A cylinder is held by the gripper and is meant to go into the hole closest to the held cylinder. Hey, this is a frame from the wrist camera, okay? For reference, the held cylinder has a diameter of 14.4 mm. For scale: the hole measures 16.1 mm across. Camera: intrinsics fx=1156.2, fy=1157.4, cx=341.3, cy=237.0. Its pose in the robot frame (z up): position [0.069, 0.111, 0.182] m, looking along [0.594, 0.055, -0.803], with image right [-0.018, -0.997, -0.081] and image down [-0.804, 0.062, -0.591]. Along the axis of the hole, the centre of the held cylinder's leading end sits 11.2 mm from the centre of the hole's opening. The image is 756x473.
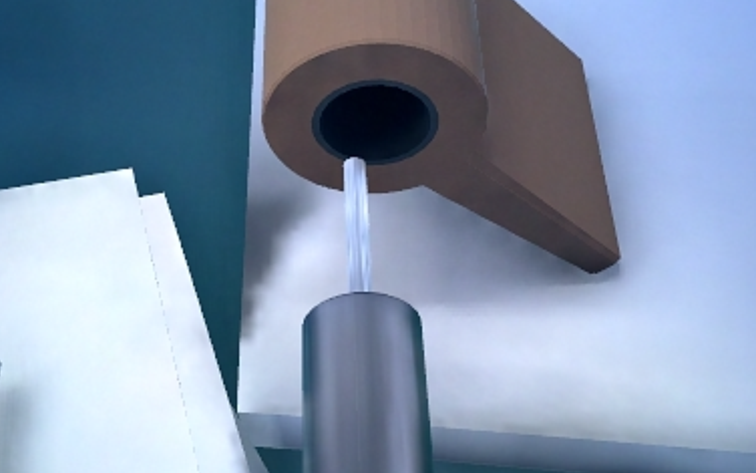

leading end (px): (354, 162)
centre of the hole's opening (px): (375, 124)
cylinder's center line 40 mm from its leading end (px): (366, 422)
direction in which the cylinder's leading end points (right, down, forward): [-0.03, -0.78, 0.62]
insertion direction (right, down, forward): [-0.02, -0.80, 0.59]
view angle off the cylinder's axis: 48°
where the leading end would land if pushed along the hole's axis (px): (352, 102)

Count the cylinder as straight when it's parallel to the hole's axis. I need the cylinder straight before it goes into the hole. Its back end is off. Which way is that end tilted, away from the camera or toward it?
Toward the camera.

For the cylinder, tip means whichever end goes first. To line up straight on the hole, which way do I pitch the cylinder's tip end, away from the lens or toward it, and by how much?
Toward the lens, 2°

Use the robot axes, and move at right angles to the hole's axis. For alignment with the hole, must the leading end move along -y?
yes

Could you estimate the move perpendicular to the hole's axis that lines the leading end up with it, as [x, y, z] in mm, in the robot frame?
[0.0, -2.9, -5.0]

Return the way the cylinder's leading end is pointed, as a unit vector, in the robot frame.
[1.00, 0.01, -0.04]

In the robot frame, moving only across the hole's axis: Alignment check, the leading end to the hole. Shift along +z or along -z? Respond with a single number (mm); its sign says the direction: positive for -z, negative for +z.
5.0

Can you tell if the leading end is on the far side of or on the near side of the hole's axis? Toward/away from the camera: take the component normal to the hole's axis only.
near side

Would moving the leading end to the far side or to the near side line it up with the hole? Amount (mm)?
far side, 4.8 mm

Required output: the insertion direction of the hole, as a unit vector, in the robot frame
[1.00, 0.00, 0.00]
